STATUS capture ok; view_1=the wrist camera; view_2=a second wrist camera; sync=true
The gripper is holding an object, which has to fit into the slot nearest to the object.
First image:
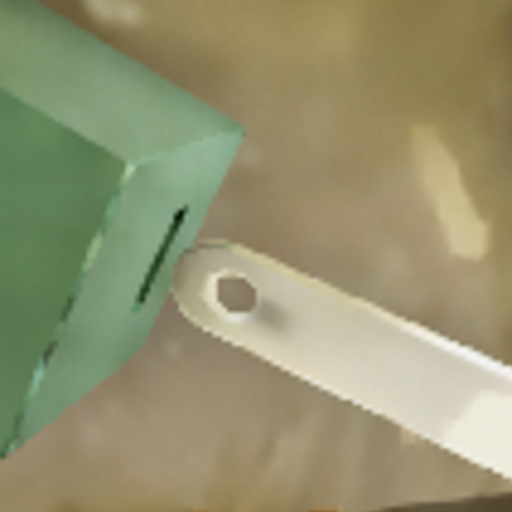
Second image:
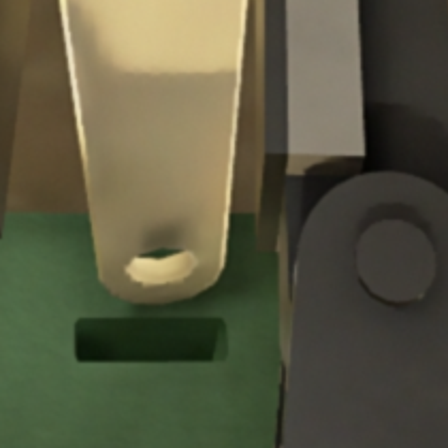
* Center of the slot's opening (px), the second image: (151, 339)
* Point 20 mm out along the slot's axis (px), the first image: (280, 329)
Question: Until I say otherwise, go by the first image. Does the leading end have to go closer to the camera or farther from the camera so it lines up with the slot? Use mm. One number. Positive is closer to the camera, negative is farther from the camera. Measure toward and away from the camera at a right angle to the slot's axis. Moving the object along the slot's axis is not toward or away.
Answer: 5.1
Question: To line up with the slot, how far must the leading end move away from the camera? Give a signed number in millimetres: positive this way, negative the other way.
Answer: -5.1
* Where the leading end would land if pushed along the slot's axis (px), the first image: (166, 261)
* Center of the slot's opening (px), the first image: (158, 260)
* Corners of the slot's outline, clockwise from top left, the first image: (177, 210), (189, 204), (141, 307), (127, 316)
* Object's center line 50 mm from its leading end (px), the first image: (464, 402)
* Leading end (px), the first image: (174, 265)
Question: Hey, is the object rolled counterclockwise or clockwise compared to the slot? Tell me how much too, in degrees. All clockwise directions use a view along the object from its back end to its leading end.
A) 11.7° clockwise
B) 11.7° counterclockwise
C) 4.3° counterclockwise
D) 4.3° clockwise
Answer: C
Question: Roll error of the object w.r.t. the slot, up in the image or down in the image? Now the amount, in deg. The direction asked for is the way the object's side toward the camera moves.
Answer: Down, 4.3°
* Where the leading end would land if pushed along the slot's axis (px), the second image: (160, 298)
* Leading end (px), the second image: (161, 293)
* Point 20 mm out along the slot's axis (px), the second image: (161, 259)
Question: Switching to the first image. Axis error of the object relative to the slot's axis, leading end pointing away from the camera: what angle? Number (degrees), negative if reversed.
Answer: 1.0
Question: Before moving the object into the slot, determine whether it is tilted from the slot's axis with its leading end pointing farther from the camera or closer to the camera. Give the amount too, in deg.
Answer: Farther, 1.0°
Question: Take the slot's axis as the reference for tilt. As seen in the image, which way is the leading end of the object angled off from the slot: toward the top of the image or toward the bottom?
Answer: bottom
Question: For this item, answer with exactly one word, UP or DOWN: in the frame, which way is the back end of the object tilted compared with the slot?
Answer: UP
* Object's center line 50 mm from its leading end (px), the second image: (155, 57)
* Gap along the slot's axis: 1.3 mm
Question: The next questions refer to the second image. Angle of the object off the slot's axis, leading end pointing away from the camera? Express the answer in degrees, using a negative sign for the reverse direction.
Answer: 0.0
